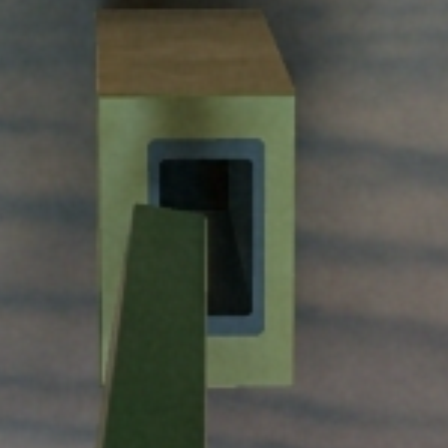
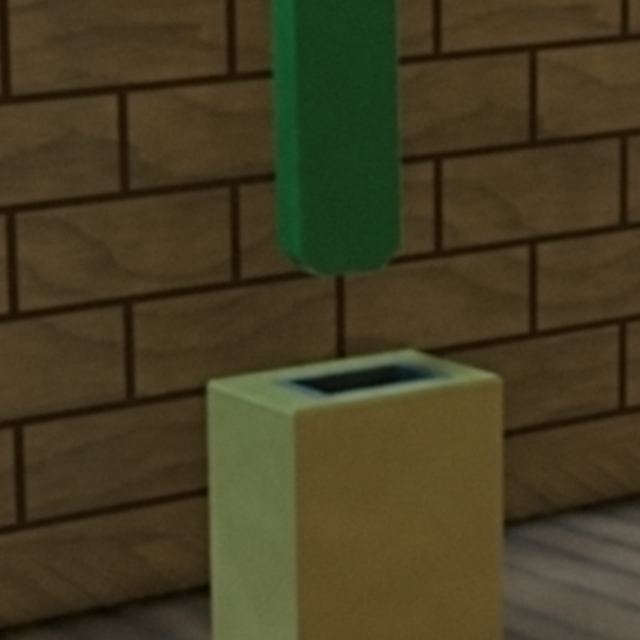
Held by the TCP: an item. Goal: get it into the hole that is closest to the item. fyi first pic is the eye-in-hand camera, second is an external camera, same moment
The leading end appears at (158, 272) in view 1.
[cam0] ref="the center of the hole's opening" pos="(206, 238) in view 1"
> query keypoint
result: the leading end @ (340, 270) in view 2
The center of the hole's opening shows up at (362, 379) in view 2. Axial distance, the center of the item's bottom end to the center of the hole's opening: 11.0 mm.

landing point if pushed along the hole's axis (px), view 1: (154, 234)
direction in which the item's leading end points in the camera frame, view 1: [0.05, -0.14, 0.99]
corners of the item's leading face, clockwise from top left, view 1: (132, 206), (205, 219), (184, 336), (112, 324)
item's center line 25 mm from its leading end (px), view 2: (335, 34)
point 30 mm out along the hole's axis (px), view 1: (227, 353)
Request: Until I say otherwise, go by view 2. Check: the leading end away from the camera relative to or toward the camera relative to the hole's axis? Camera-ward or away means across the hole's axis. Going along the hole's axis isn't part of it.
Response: away
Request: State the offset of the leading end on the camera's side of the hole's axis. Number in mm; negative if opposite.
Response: -3.9
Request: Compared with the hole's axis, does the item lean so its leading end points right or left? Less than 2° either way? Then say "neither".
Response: neither
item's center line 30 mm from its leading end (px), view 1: (149, 392)
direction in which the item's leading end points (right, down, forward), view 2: [0.03, 0.99, 0.15]
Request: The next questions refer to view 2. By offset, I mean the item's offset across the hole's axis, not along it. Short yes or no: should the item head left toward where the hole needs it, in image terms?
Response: No
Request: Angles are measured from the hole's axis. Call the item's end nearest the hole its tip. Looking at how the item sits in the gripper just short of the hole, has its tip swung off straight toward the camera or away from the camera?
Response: Its tip has swung 3° toward the camera.
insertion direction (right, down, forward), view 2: [0.02, 0.98, 0.20]
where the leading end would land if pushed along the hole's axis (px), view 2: (342, 371)
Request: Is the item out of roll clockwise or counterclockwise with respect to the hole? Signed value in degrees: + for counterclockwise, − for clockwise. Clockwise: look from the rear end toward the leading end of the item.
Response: -10
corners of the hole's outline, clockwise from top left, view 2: (285, 381), (395, 364), (438, 377), (327, 395)
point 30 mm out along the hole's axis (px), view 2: (359, 97)
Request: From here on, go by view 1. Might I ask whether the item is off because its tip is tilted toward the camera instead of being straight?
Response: No
